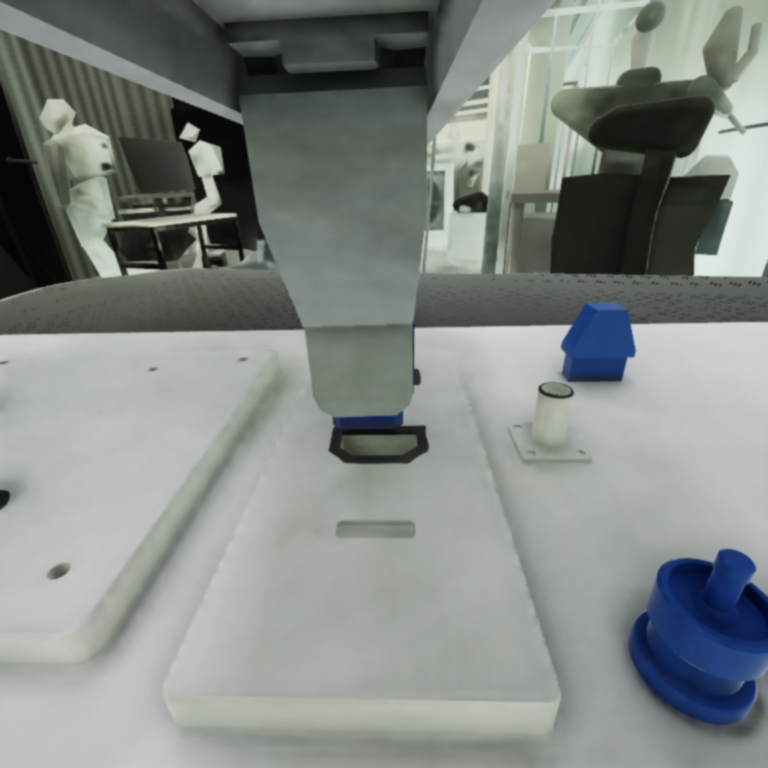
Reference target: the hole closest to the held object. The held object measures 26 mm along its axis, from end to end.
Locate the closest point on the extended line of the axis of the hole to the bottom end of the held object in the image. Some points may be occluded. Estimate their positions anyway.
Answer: x=377, y=427

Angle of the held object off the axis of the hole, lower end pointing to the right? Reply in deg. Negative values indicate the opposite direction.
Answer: -1

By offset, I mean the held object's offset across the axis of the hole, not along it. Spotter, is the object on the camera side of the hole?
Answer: No

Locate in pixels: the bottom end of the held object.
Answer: x=368, y=420

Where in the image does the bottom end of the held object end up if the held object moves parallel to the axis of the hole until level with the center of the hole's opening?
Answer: x=369, y=435

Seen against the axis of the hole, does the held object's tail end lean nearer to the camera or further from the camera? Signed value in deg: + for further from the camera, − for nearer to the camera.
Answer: 0

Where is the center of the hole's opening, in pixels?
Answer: x=378, y=443

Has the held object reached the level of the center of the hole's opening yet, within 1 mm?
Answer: No
